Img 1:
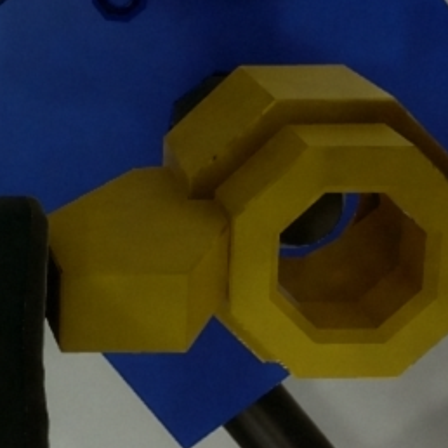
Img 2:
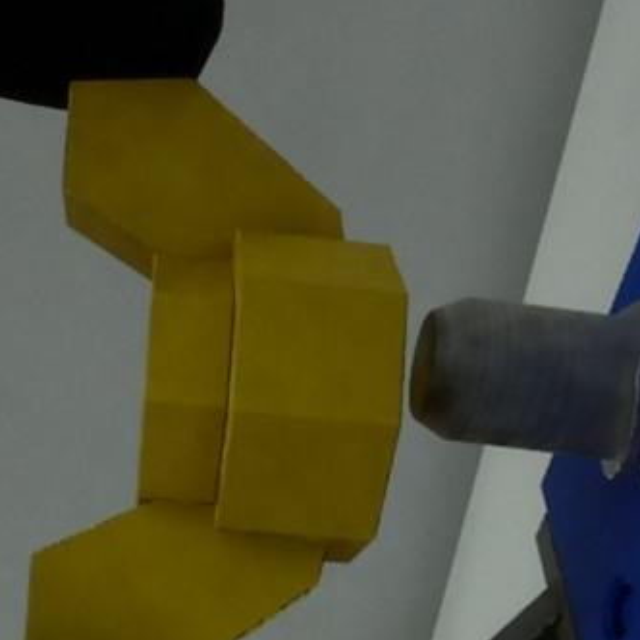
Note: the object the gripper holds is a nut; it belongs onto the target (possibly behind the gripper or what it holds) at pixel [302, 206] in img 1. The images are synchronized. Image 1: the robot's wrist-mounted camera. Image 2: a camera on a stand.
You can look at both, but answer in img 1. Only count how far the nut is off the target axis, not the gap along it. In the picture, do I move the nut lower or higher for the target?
Move it lower in the picture.

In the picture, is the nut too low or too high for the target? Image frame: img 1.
It's too high in the picture.

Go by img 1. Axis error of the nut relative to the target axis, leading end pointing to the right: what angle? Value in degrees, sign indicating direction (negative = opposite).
2

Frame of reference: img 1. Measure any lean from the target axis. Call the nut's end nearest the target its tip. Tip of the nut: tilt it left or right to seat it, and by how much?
Left by 2°

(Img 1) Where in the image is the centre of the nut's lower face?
(283, 183)

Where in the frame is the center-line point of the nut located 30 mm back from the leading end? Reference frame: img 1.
(365, 277)

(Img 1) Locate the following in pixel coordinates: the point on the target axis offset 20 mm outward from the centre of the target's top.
(358, 264)

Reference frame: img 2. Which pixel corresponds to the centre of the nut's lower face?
(373, 411)

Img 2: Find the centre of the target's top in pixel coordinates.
(420, 365)

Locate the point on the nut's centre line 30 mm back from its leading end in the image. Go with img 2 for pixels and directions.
(118, 387)

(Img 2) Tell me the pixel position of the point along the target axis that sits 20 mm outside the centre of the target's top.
(246, 343)

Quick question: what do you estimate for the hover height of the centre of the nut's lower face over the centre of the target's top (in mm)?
4.1 mm

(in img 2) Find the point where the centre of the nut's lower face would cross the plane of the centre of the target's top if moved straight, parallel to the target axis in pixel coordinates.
(407, 415)

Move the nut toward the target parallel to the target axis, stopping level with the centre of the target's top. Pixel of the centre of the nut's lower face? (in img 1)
(274, 173)

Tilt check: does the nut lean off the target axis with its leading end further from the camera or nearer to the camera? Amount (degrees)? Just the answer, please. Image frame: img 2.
Further, 1°

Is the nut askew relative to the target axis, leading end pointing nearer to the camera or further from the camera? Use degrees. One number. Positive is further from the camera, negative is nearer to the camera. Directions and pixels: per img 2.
1
